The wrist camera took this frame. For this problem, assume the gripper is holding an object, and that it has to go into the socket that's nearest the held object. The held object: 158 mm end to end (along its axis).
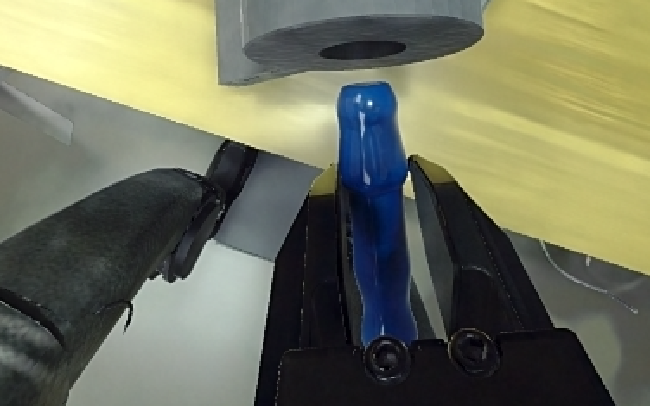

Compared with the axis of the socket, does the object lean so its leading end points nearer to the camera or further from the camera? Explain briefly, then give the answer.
If it were straight, the object would be seen about 83° from end-on
It's seen about 95° from end-on
Its tail end leans 95 - 83 = 12° further from the camera, so its leading end points nearer to the camera
=> Nearer

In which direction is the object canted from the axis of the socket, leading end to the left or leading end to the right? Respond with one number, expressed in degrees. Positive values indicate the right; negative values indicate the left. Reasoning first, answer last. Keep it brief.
Leading end at [364, 83]
50 mm back along its center line: [379, 239]
If it were straight, that would be at [376, 253]
The difference has a component of 4.1 px to the right
At about 3.28 px/mm, that's 4.1 / 3.28 = 1.2 mm
Its tail end leans asin(1.2 / 50) = 1° that way, so its leading end points to the left
=> -1

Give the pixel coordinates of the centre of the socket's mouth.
[362, 51]

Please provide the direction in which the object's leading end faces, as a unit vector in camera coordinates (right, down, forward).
[-0.10, -0.99, -0.14]

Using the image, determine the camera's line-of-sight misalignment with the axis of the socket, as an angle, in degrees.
78°

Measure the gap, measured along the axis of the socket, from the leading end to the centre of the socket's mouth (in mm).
10.8 mm

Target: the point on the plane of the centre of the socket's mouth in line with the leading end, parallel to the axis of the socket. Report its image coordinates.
[362, 48]
